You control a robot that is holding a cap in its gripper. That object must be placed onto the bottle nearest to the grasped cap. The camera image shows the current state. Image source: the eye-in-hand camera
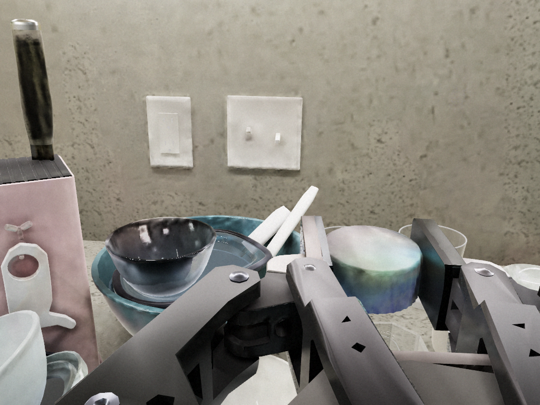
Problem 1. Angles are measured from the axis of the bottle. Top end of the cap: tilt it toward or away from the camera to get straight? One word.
away
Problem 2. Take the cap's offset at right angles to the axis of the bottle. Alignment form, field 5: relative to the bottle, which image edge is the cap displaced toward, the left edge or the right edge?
Left edge
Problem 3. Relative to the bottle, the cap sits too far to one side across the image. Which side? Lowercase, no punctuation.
left
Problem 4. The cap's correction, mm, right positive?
8.5 mm
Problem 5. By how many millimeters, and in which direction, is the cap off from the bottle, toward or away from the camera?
5.0 mm away from the camera
